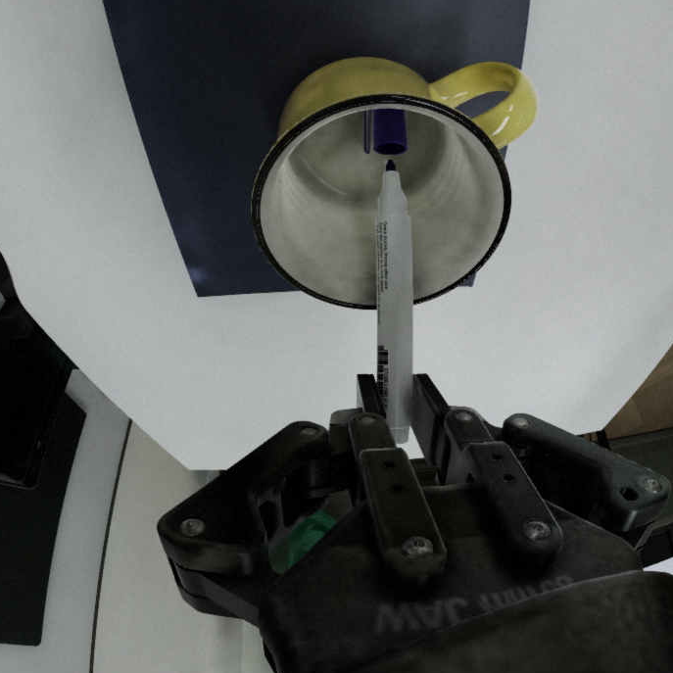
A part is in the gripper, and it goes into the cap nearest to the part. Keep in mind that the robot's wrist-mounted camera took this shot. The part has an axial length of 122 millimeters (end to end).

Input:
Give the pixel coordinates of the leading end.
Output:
[390, 159]
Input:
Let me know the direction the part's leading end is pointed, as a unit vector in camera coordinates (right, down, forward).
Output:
[0.01, -1.00, 0.02]
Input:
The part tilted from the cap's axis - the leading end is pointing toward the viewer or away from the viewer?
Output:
Away
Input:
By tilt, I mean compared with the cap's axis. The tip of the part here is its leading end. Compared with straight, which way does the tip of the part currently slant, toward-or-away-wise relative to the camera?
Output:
Away from the camera
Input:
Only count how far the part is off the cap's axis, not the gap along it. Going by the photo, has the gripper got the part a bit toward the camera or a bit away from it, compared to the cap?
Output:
A bit away from the camera, 1.9 mm.
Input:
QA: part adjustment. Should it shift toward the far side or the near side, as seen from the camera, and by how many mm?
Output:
Near side, 1.9 mm
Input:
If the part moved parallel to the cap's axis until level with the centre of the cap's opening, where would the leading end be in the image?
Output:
[389, 150]
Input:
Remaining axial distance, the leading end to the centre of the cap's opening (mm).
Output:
4.5 mm
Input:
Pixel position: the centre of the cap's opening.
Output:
[390, 149]
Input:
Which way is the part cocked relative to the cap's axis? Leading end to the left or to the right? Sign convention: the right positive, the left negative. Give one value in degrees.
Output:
-1.1
